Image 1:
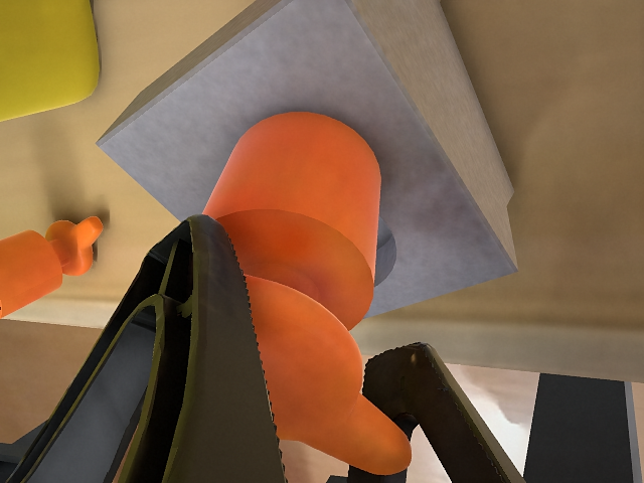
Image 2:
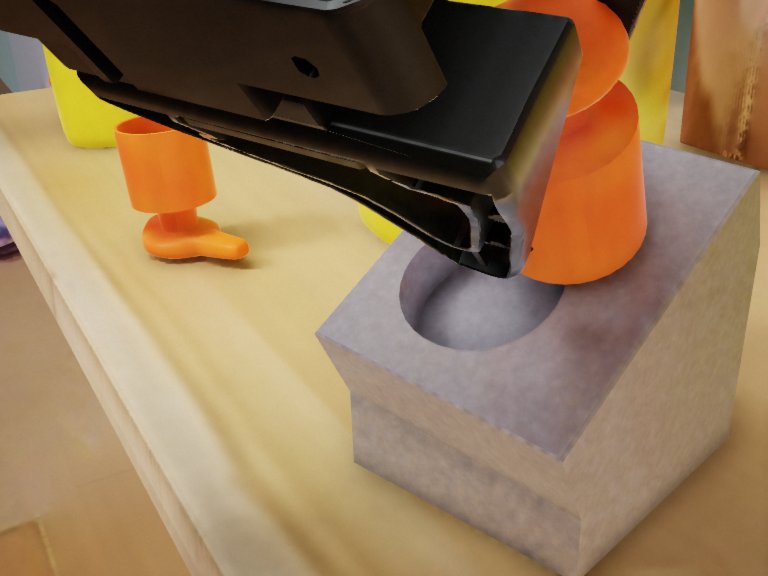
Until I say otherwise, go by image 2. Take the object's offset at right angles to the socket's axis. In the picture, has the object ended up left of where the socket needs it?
No
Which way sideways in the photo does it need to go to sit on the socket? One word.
left
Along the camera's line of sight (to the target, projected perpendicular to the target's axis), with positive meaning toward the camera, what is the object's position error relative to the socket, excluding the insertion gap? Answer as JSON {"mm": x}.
{"mm": -6.8}
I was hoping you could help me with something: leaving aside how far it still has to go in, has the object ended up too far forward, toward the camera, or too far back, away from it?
back
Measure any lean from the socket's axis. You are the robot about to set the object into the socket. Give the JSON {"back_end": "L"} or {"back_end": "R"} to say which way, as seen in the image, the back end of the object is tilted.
{"back_end": "R"}
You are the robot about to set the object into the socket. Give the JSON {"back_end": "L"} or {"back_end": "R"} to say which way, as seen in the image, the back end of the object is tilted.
{"back_end": "R"}
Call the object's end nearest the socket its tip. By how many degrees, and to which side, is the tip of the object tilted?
4° to the left
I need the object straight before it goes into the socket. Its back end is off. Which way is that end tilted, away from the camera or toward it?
Toward the camera.
